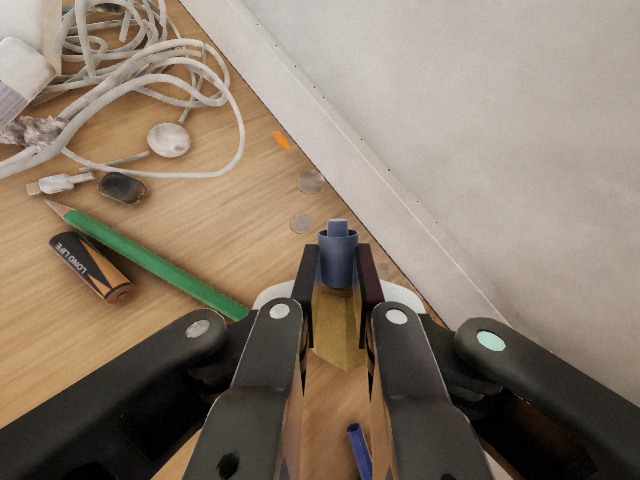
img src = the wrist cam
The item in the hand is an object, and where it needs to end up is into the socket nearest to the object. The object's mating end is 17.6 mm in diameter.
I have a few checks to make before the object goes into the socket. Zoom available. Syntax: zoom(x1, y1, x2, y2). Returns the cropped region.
zoom(280, 210, 440, 370)
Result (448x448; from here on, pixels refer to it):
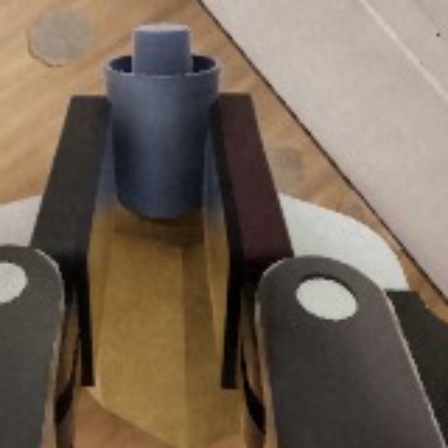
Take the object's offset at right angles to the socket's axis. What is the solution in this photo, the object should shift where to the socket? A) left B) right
B
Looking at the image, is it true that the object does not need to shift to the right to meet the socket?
No
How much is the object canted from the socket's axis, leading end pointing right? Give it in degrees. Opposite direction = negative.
-2
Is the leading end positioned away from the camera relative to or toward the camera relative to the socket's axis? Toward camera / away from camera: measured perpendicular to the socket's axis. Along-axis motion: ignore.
toward
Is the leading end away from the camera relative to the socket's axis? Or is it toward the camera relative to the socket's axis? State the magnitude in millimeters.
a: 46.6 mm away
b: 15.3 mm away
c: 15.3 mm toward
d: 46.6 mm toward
c
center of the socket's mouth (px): [184, 196]
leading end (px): [162, 198]
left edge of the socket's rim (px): [122, 197]
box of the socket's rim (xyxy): [123, 171, 247, 226]
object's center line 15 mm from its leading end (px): [161, 110]
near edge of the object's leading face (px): [162, 219]
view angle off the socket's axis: 64 deg
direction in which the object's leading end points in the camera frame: [0.03, 0.97, 0.24]
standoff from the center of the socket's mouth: 7.2 mm
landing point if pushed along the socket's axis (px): [163, 237]
